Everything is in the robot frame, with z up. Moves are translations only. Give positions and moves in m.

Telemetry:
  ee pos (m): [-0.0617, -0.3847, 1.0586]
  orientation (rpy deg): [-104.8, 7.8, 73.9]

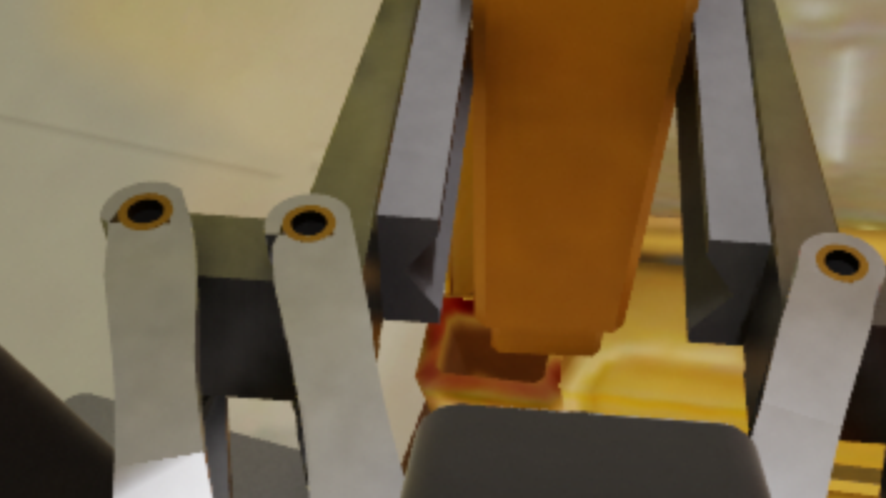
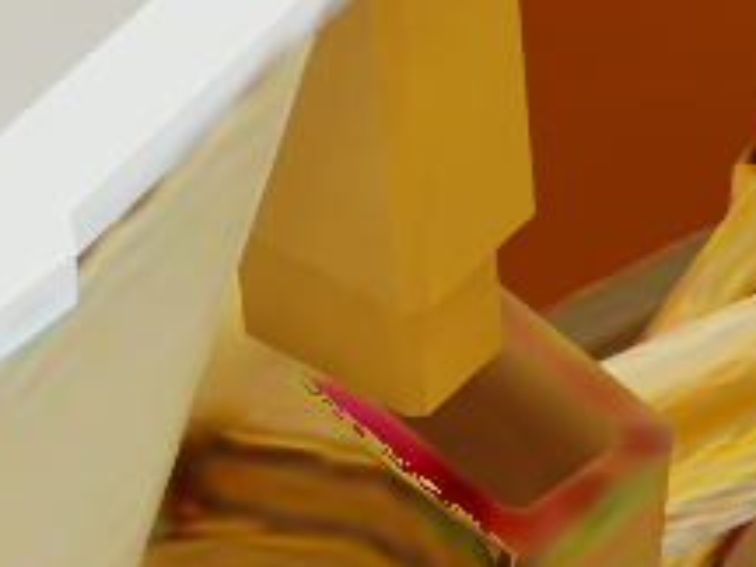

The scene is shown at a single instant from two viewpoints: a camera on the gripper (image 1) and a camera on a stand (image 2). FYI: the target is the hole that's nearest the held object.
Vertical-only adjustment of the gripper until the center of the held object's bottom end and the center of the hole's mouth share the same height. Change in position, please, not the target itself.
[0.0000, 0.0000, -0.0049]
